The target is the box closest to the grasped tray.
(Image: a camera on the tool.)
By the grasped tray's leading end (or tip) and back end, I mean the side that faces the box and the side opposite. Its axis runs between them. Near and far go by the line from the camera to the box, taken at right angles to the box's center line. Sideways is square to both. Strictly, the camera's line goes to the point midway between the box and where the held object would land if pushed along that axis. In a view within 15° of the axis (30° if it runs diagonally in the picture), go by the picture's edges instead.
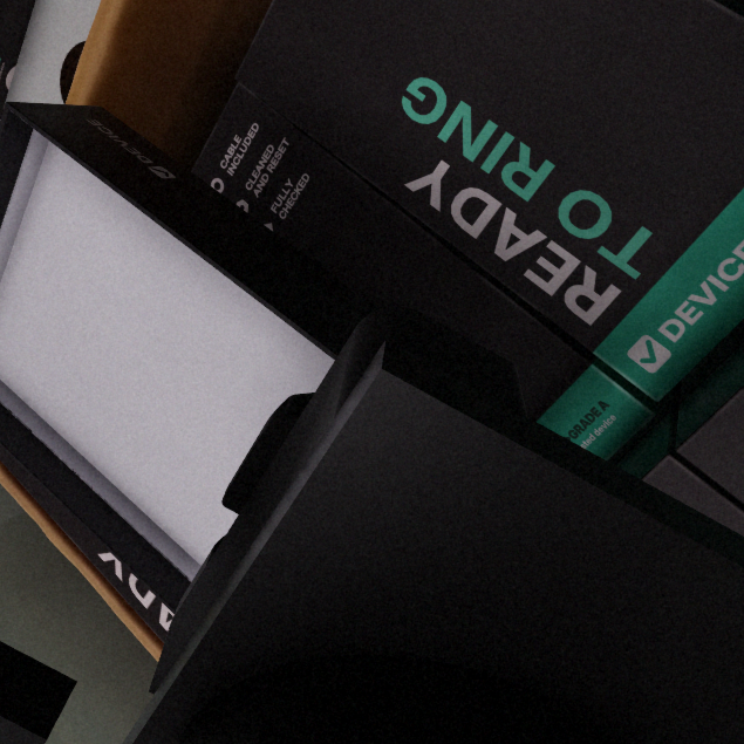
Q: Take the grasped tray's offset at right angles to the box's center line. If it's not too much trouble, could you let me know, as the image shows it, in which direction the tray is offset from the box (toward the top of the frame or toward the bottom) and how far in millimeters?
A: Toward the bottom of the frame, 5.2 mm
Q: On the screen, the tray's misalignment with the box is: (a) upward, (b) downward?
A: (b) downward
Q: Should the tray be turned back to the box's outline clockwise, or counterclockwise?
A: clockwise
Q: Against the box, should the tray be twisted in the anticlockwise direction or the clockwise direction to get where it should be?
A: clockwise
